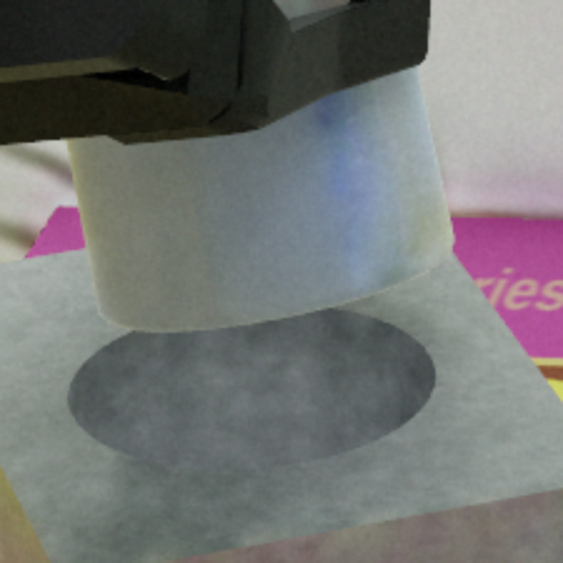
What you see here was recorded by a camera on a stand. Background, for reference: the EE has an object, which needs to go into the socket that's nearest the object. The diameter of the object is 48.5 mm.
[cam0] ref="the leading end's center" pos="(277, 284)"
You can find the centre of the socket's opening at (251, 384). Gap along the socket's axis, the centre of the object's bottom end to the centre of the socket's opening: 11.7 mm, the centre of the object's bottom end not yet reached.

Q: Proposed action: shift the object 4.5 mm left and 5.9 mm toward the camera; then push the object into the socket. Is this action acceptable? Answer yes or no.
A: No. Tilt the object's back end 7.0° right and 14.1° toward the camera, pivoting on its leading end. Then make that move, and guide it straight in.
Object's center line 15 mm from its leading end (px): (255, 176)
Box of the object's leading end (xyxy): [101, 235, 455, 335]
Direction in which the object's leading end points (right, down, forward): [0.20, 0.96, 0.17]
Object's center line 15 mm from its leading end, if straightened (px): (270, 182)
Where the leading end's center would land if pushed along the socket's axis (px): (283, 362)
